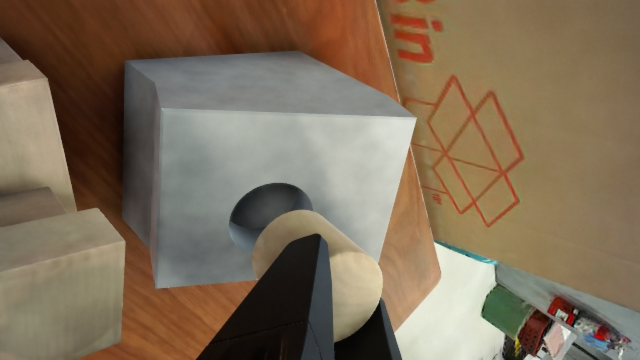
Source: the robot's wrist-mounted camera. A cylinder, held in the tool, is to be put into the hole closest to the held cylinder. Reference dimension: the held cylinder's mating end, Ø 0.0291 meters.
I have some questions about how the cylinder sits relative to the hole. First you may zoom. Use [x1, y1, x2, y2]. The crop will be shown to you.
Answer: [160, 110, 410, 360]
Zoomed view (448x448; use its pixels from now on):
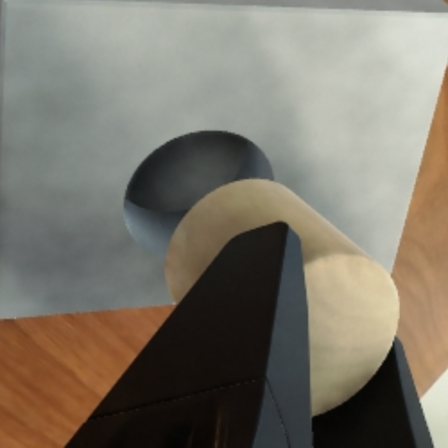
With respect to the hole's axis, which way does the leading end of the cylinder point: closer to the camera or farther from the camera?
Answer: farther
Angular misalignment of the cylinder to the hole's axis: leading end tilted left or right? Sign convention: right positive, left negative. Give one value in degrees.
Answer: -11
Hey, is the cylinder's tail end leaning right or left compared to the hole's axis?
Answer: right
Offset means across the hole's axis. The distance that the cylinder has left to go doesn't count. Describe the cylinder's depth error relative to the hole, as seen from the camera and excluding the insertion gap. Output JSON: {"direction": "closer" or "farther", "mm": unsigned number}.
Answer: {"direction": "farther", "mm": 1.5}
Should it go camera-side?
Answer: Yes.
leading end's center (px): (238, 251)
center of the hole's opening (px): (200, 198)
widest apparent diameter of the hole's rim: 156 px
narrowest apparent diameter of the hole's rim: 124 px
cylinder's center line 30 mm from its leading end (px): (324, 338)
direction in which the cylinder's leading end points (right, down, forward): [-0.48, -0.34, 0.81]
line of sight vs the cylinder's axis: 39 deg
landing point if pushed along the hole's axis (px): (212, 199)
